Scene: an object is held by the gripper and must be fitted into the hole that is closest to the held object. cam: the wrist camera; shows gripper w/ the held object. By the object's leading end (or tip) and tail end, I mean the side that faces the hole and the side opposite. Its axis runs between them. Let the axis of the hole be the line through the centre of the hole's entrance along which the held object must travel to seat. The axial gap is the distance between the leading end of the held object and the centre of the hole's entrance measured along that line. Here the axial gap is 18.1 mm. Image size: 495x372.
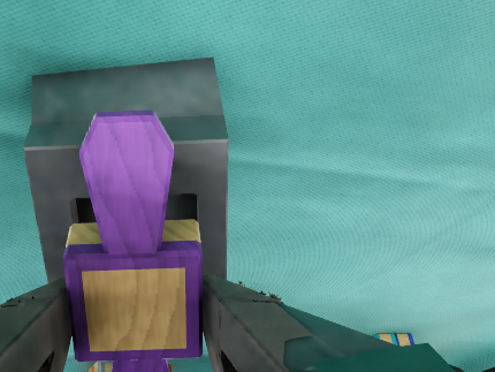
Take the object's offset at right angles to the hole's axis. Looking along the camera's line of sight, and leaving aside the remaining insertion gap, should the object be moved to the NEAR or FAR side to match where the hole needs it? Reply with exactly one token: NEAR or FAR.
FAR

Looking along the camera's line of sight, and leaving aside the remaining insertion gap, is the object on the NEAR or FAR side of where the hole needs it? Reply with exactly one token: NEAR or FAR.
NEAR

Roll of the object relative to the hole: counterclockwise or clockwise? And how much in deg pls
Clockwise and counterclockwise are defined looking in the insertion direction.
1 degree clockwise
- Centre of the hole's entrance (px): [137, 246]
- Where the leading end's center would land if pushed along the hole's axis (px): [138, 229]
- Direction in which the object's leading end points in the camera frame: [-0.02, -0.44, 0.90]
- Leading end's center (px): [137, 272]
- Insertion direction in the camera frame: [-0.01, -0.54, 0.84]

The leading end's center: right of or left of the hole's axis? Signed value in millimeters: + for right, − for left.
0.1

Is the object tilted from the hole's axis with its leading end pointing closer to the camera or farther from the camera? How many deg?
6 degrees farther

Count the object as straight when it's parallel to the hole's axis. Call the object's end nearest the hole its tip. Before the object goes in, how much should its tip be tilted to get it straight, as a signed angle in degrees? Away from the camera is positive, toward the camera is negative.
-6°
